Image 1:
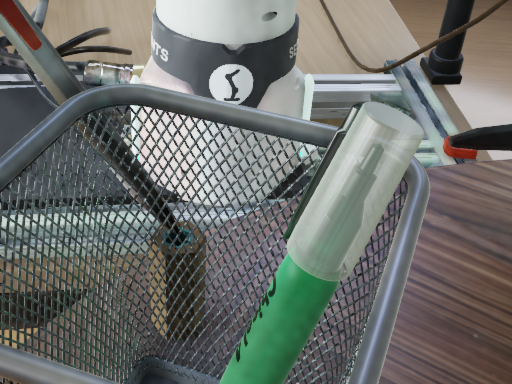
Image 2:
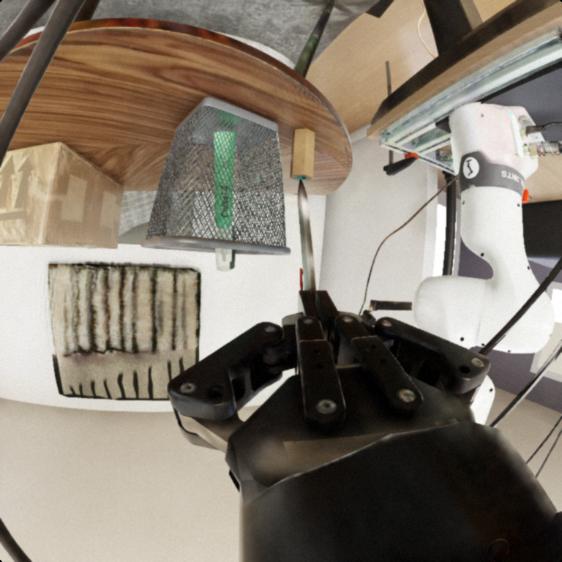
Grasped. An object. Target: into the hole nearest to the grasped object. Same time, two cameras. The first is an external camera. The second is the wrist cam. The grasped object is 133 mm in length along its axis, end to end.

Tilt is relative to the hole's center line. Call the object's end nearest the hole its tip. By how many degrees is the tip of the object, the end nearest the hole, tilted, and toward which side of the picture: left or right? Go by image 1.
29° to the right
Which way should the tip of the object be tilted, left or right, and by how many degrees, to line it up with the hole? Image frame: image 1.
Left, 29 degrees
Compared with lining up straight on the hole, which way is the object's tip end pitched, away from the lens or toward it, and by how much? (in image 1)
Away from the lens, 3°
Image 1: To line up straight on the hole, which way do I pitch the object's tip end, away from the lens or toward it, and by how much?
Toward the lens, 3°
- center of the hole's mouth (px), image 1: (177, 237)
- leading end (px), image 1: (178, 234)
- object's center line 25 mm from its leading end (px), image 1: (141, 186)
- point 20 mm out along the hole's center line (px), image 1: (177, 192)
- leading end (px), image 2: (300, 179)
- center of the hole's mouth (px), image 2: (301, 177)
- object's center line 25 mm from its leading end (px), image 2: (302, 201)
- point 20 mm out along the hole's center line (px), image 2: (299, 200)
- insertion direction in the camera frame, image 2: [0.06, -0.99, -0.08]
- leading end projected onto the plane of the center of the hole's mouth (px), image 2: (300, 177)
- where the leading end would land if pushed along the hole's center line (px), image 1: (178, 237)
